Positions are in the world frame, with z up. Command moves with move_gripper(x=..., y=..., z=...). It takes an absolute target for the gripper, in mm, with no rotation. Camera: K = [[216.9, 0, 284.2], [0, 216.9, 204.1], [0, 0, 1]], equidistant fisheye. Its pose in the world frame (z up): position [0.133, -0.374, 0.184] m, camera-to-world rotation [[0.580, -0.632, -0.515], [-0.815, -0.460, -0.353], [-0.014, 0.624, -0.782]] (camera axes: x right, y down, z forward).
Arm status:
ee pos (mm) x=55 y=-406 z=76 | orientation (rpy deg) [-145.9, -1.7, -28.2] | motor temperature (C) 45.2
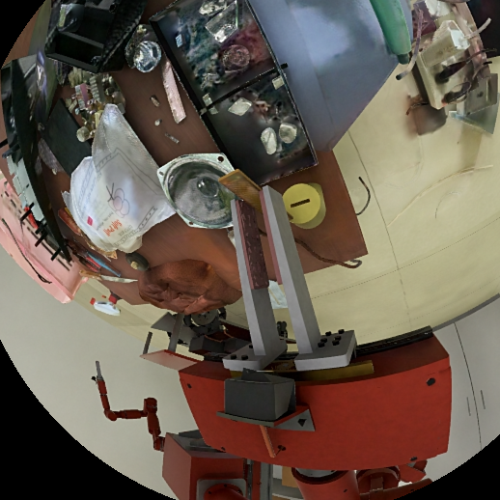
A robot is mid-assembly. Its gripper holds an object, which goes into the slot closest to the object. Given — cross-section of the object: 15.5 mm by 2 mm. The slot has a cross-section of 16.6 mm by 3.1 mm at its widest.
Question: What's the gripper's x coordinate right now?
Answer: 55

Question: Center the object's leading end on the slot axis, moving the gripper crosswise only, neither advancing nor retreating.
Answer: move_gripper(x=71, y=-408, z=66)

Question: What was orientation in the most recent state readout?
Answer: [-145.9, -1.7, -28.2]
